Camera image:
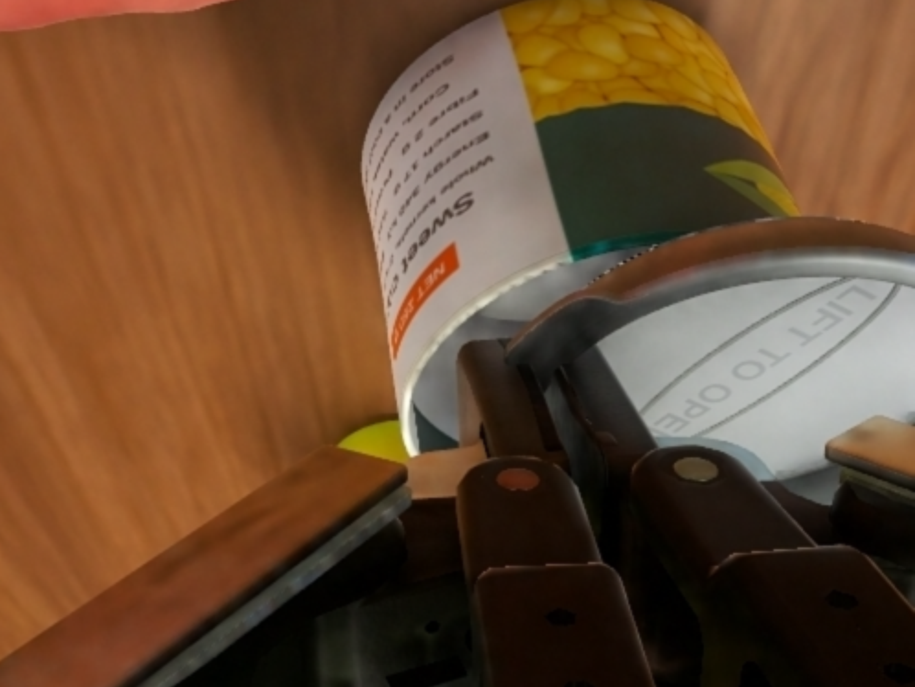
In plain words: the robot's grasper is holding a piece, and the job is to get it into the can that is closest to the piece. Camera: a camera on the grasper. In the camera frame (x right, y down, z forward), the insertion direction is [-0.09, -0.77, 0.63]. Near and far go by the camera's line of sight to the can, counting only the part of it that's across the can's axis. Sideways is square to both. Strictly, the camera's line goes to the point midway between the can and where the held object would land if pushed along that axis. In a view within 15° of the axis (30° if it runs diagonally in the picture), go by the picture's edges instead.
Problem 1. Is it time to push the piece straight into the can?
Not yet. Swing the piece's back end 7° right, pivoting on its leading end. Move the piece 16.8 mm left and 6.0 mm to the far side. Then slide it straight in.
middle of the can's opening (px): [624, 398]
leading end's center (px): [744, 366]
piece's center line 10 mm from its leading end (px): [757, 426]
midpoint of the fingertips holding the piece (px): [523, 407]
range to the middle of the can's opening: 19.4 cm
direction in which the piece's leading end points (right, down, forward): [0.02, -0.81, 0.59]
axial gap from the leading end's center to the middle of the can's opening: 5.3 mm
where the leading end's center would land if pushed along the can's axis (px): [733, 336]
